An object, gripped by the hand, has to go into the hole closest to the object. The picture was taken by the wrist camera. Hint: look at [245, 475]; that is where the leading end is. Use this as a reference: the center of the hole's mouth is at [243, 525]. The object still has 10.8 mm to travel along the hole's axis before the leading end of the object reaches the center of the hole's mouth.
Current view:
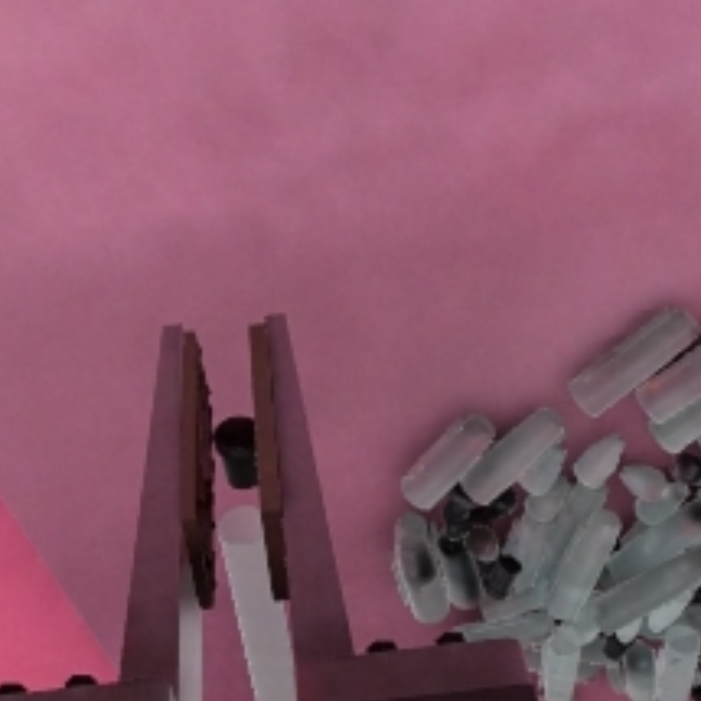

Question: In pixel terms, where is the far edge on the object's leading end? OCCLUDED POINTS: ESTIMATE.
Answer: [242, 461]
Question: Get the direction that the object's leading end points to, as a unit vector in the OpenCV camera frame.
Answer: [0.07, 0.75, 0.66]
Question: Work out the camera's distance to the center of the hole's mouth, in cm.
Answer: 19.9 cm
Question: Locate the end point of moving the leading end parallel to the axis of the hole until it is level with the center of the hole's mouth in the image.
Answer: [252, 514]
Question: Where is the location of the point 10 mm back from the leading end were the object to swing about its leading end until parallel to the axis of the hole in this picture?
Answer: [237, 437]
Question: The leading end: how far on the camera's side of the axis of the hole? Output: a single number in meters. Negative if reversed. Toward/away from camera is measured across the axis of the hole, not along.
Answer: -0.0022
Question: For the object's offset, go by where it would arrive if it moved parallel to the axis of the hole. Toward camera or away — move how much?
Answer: 2.2 mm toward the camera.
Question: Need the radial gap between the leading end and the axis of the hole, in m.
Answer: 0.0031
